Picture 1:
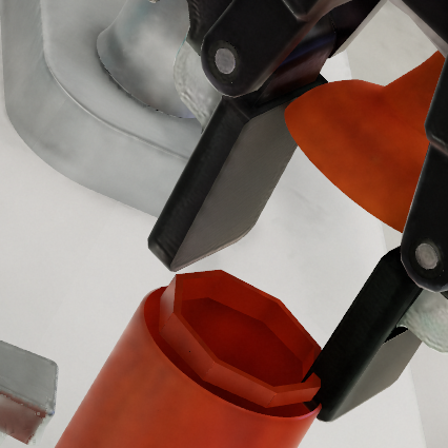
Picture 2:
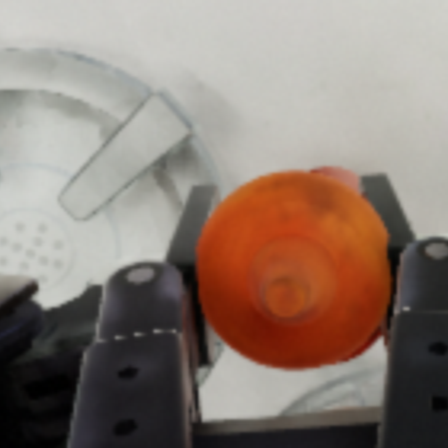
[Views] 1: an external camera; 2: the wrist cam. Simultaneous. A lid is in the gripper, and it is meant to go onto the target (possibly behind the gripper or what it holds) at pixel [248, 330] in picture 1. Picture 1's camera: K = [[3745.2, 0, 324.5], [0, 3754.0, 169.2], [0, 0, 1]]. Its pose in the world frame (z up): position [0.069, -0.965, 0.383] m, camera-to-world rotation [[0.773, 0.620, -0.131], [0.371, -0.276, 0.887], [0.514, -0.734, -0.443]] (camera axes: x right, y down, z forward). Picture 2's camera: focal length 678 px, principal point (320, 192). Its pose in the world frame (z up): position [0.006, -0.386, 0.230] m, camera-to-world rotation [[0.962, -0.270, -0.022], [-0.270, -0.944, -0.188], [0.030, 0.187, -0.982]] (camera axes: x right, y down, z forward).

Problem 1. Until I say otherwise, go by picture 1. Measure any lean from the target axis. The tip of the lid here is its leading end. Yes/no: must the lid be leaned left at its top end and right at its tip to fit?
yes

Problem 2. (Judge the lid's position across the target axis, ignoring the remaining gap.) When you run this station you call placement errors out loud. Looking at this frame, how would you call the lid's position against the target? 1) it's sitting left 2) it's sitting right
2

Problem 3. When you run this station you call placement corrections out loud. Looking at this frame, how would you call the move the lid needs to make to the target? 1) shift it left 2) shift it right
1

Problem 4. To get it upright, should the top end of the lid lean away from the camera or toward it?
toward

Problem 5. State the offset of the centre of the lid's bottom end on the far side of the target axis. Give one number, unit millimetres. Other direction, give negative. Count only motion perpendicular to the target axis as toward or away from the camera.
17.0

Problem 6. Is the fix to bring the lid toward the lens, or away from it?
Toward the lens, 17.0 mm.
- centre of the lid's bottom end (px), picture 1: (368, 176)
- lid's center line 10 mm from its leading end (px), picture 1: (406, 131)
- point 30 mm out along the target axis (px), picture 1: (343, 195)
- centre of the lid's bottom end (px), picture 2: (294, 269)
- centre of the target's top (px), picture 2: (319, 303)
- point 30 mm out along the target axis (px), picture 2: (324, 362)
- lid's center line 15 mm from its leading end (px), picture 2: (294, 282)
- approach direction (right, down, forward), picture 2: [-0.03, -0.19, 0.98]
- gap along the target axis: 26.9 mm
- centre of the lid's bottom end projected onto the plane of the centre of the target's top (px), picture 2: (295, 232)
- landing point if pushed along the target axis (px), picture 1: (285, 295)

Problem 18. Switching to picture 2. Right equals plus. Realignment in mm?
4.7 mm

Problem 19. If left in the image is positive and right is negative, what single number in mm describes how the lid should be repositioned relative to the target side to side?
-4.7 mm
